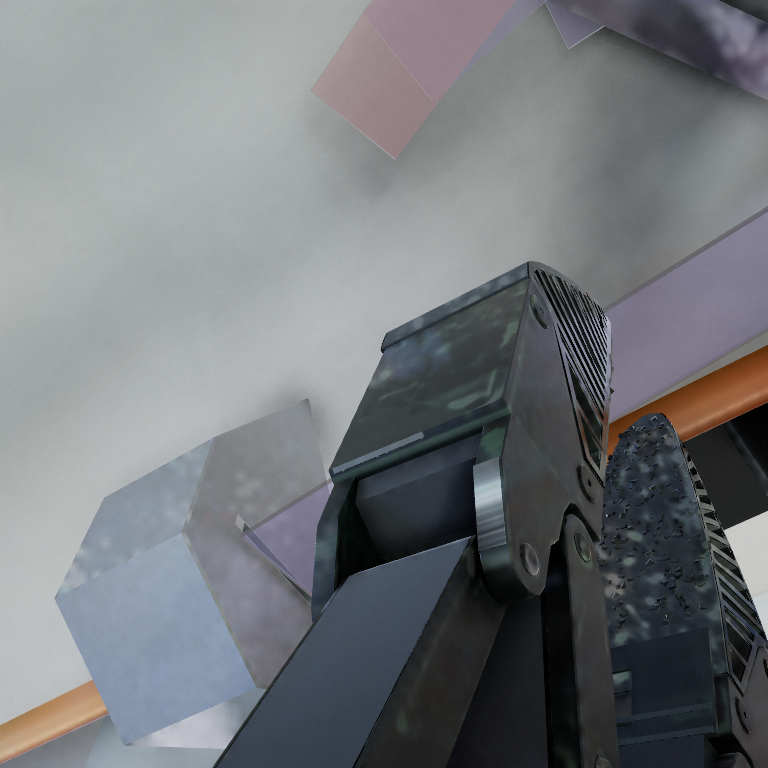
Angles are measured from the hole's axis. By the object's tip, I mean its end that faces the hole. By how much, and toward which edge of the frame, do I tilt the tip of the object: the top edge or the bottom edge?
5.0° toward the top edge
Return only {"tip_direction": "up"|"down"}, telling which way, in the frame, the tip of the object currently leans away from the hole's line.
{"tip_direction": "down"}
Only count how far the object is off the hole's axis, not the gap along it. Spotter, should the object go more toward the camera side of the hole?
No
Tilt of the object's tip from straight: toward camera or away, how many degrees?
Toward, 3.5°
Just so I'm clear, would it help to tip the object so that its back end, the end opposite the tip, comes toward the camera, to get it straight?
Yes
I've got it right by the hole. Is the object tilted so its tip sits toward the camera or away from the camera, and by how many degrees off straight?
Tip toward the camera, 3.5°
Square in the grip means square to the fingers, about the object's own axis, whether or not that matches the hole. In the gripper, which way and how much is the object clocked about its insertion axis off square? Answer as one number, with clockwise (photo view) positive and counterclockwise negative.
-14.0°
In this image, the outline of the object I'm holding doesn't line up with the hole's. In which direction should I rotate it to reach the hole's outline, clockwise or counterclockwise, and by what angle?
Clockwise, 8.7°.
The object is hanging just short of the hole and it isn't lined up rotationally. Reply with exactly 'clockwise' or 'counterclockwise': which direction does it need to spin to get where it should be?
clockwise
